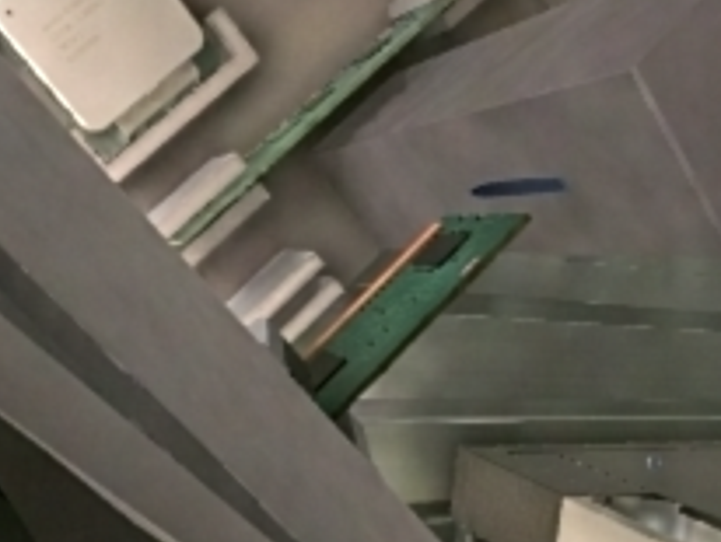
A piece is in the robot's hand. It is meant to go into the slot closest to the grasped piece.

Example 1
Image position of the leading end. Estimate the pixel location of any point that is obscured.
(484, 216)
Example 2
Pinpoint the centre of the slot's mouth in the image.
(512, 187)
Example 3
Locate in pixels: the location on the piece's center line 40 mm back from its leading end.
(352, 350)
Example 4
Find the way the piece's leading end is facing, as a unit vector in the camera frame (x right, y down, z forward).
[0.69, -0.70, 0.18]
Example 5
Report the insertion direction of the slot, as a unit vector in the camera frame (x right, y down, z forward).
[0.69, -0.69, 0.20]
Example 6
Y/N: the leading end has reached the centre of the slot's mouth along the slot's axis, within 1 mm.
no
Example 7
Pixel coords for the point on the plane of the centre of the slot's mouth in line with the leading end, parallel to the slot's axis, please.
(525, 174)
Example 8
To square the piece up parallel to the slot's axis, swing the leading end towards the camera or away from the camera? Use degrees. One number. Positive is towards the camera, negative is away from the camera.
-1
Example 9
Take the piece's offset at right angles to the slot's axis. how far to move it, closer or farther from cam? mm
farther, 7.7 mm
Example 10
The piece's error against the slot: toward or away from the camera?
Toward
